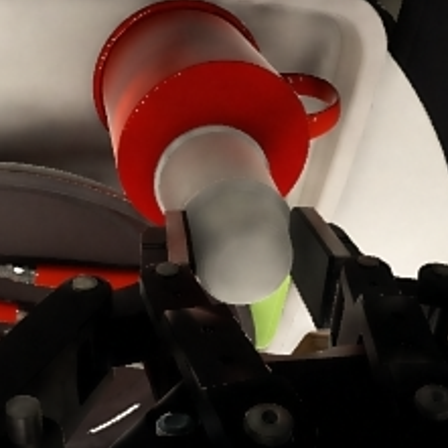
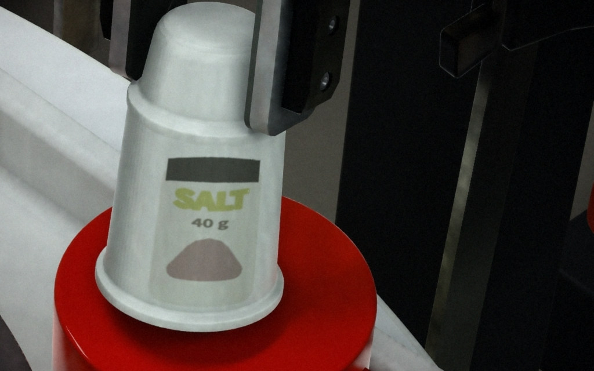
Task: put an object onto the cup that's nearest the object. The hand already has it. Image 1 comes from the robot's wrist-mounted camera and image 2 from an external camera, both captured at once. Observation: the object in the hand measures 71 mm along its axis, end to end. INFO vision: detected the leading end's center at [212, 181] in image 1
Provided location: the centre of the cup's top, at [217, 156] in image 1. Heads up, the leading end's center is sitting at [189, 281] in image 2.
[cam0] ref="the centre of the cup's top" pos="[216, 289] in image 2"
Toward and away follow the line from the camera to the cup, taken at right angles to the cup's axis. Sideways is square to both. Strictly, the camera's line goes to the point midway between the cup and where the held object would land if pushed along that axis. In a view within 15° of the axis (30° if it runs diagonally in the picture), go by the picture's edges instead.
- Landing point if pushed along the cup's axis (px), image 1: [208, 172]
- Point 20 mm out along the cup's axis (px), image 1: [230, 182]
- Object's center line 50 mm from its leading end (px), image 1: [235, 236]
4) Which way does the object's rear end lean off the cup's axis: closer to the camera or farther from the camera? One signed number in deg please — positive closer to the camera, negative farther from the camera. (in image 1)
+13.4
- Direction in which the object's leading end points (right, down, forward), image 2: [-0.11, 0.87, 0.48]
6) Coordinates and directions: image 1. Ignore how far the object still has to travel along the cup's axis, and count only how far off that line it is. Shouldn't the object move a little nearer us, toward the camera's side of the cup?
Yes
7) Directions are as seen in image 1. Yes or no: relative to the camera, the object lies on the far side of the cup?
Yes
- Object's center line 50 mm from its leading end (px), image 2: [208, 101]
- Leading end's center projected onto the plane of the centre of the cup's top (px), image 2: [188, 300]
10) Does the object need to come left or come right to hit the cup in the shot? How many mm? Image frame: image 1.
Right, 6 mm
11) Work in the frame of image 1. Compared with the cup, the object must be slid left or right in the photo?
Right
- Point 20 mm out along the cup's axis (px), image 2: [220, 231]
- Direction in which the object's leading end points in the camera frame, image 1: [0.01, -0.31, 0.95]
